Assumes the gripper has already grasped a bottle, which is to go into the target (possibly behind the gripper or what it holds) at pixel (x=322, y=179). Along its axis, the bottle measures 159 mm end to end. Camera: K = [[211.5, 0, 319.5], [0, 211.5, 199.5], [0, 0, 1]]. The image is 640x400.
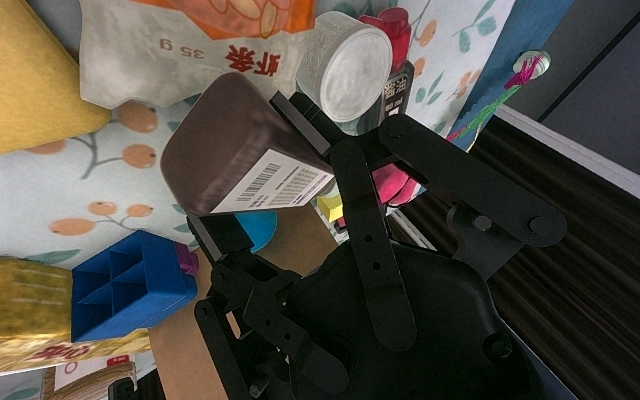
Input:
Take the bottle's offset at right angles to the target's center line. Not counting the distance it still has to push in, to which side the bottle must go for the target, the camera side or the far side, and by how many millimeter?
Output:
To the far side, 3 mm.
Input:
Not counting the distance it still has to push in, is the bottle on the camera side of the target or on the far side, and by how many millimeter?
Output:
On the camera side, 3 mm.
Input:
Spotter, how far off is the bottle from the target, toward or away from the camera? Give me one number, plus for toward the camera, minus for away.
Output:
+3 mm
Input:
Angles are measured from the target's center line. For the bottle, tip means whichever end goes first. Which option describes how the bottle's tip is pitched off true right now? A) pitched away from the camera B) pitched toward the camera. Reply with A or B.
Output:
A
